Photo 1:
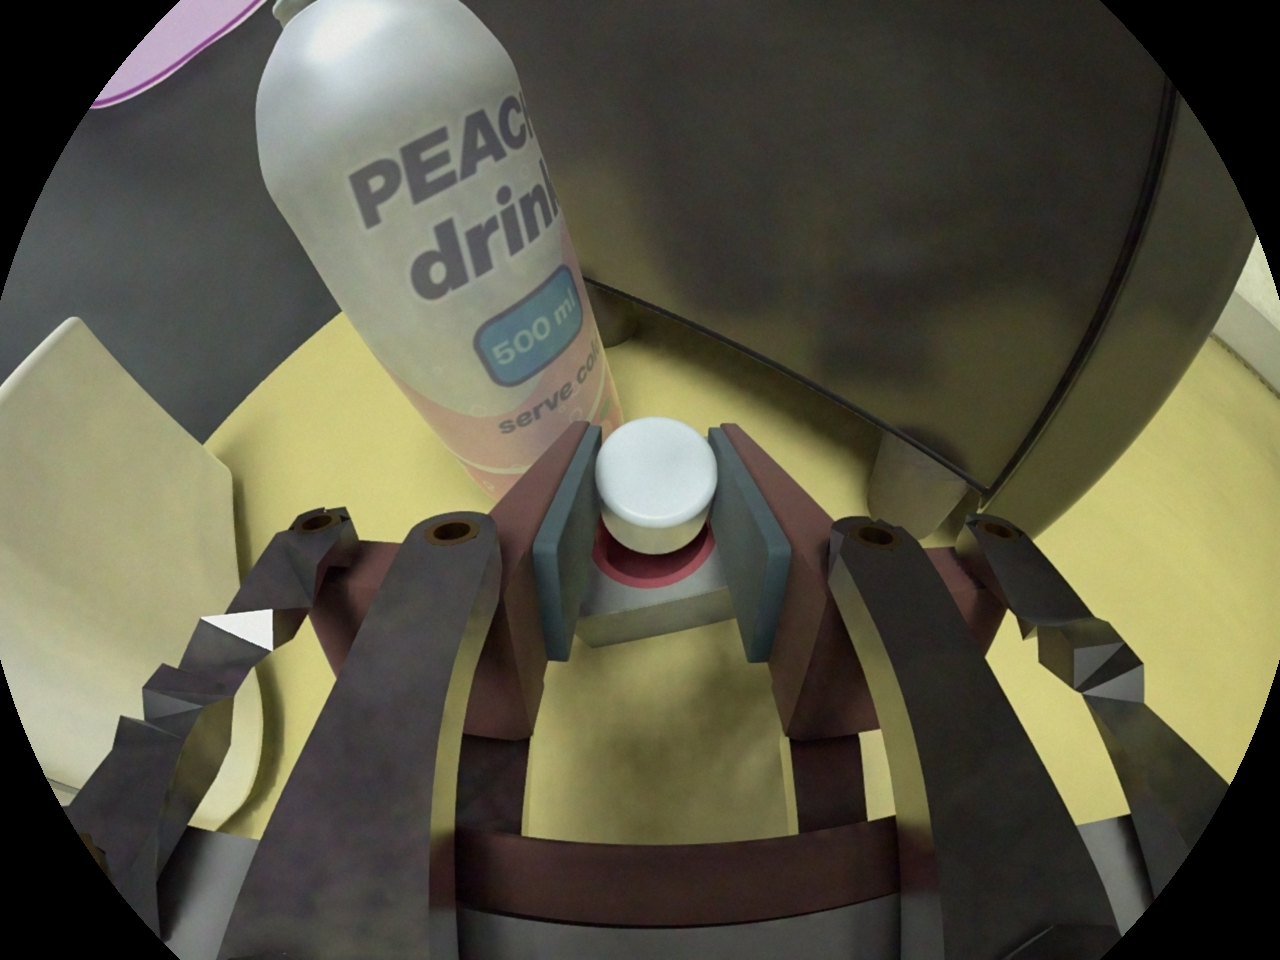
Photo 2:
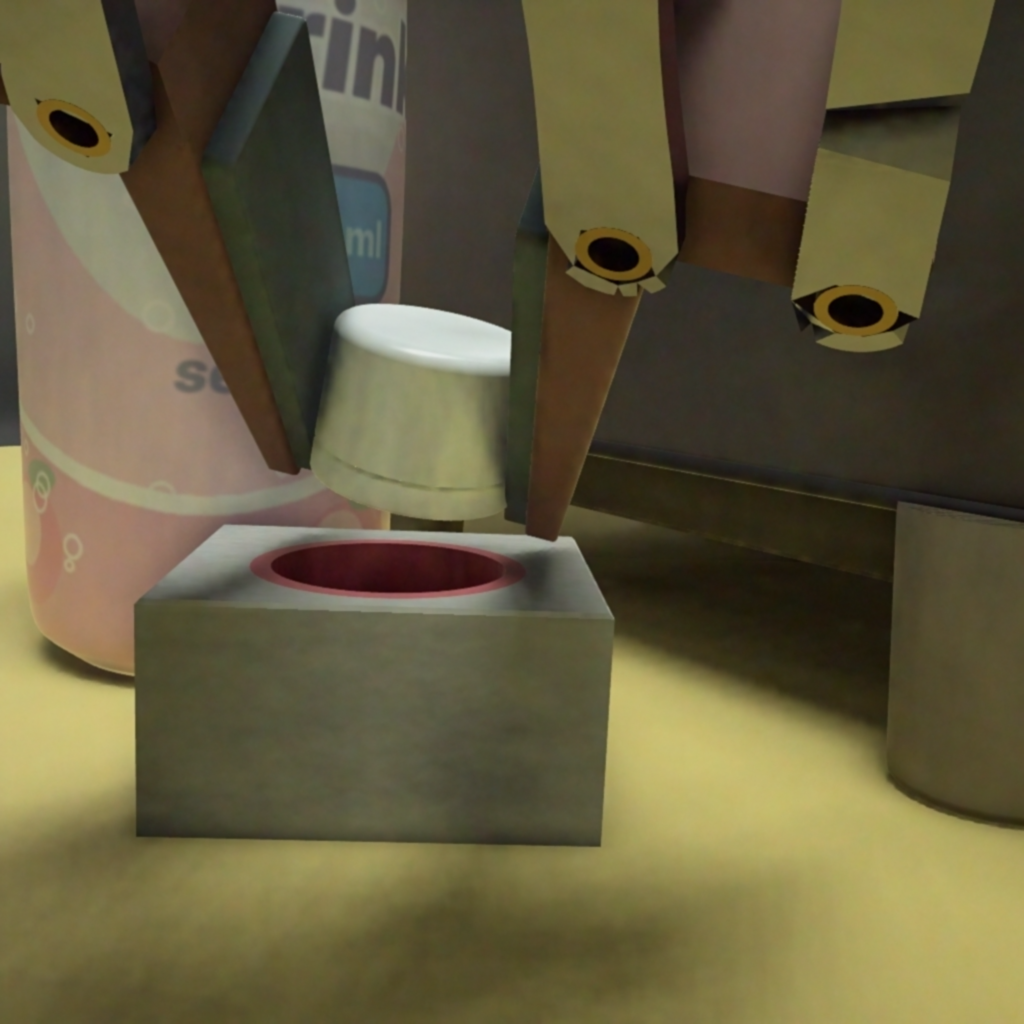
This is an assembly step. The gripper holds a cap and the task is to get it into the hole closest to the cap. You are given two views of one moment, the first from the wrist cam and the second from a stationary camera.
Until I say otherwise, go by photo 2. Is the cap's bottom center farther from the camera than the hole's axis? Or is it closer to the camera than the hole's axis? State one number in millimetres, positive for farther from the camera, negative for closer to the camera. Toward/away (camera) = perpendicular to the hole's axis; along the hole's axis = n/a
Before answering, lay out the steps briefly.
Photo 2: bottom at (411, 479), hole at (389, 565)
Photo 1: bottom at (654, 502), hole at (651, 525)
Let g be the gap along the axis, d the offset away from photo 2's camera, and s the offset to the right in photo 2
s ≈ 2.6 mm
In photo 2 it looks 11.2 mm out along the axis: 0.98 g + 0.21 d = 11.2
In photo 1 it looks 5.1 mm out along the axis: 0.5 g + 0.86 d - 0.07 s = 5.1
Solving: g = 11.6 mm, d = -0.6 mm
Final answer: -0.6
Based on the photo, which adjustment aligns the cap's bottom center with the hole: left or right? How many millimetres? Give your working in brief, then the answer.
Bottom at (411, 479), hole at (389, 565)
Gap along the axis ≈ 11.6 mm
Pushed straight in, it lands at (409, 567)
Its miss has a component of 19.9 px right
Scale that way ≈ 7.63 px/mm
Offset = 19.9 / 7.63 = 2.6 mm
Final answer: Left, 2.6 mm
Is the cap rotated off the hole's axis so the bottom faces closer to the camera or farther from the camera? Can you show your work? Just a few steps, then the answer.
If it were straight, the cap would be seen about 82° from end-on
It's seen about 70° from end-on
Its back end leans 82 - 70 = 12° closer to the camera, so its bottom points farther from the camera
Final answer: Farther
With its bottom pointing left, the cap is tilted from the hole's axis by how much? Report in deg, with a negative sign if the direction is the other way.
8
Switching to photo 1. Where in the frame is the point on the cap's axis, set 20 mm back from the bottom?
(656, 466)
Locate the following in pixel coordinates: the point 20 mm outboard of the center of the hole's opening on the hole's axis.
(636, 484)
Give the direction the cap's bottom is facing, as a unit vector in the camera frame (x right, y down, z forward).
[0.00, 0.41, 0.91]
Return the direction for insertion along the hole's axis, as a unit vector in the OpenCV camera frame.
[0.19, 0.56, 0.81]
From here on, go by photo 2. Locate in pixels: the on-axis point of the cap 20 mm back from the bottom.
(439, 330)
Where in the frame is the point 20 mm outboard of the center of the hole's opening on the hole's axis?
(393, 413)
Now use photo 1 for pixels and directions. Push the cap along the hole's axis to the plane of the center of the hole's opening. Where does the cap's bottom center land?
(661, 524)
